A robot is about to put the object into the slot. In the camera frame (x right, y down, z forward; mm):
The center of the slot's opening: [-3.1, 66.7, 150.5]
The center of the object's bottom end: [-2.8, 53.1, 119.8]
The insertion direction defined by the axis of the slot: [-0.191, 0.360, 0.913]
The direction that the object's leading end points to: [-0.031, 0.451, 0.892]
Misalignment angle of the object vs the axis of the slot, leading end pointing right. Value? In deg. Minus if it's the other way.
9
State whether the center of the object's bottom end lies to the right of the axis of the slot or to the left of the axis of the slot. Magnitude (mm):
Left, 6 mm
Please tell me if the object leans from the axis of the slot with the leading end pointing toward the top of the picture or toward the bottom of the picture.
Down
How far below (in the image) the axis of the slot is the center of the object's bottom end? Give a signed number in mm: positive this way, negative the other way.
-1
